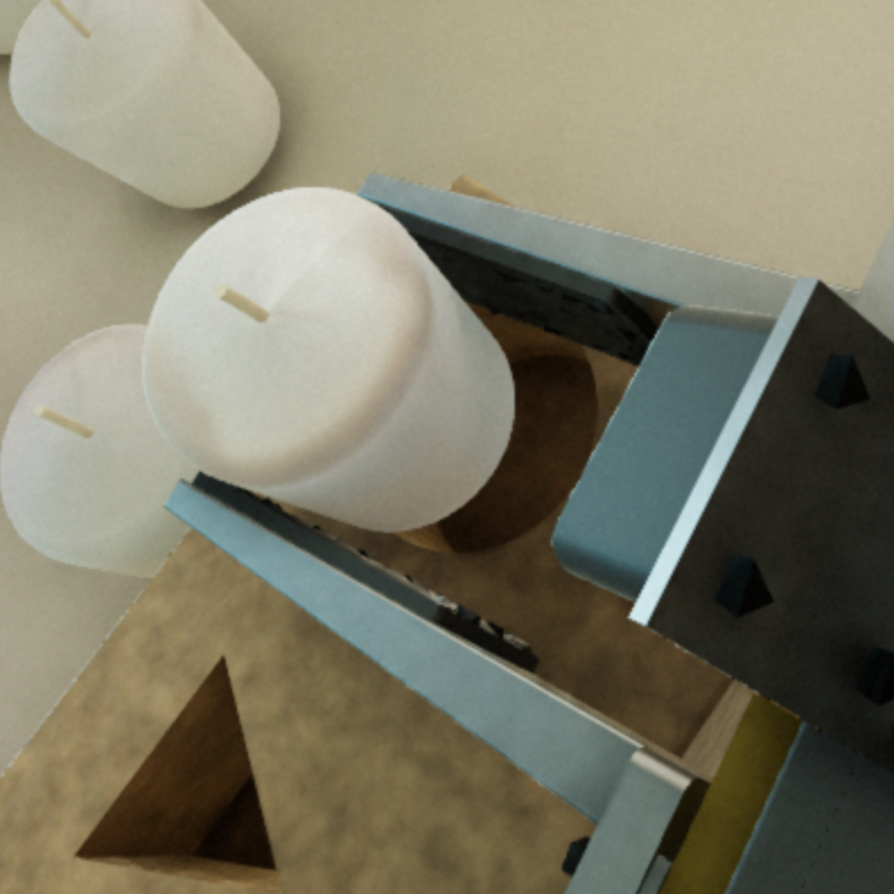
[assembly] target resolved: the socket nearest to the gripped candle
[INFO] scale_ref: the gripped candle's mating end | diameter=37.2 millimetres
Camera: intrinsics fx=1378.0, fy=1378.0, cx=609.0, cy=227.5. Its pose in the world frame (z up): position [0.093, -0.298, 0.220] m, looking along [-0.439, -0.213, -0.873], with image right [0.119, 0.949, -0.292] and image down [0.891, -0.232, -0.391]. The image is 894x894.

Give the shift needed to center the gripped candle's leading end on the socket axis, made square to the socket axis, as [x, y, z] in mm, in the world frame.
[1.8, 9.0, 0.0]
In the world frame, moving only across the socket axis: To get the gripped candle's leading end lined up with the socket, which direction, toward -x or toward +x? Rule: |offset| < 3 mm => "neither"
neither
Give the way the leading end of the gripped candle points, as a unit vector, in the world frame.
[0.02, 0.00, -1.00]
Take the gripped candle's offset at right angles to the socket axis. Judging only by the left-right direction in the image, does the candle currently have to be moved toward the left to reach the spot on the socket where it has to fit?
No
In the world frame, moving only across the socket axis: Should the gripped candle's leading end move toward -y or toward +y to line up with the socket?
+y
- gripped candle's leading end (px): [410, 418]
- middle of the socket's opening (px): [470, 418]
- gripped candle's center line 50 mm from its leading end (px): [225, 290]
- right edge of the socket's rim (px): [597, 407]
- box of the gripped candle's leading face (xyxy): [306, 310, 518, 533]
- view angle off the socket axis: 28 deg
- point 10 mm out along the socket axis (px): [442, 399]
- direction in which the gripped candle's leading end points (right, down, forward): [0.29, 0.41, 0.86]
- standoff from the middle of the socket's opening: 1 mm
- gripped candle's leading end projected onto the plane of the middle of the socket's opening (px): [412, 419]
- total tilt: 1 deg
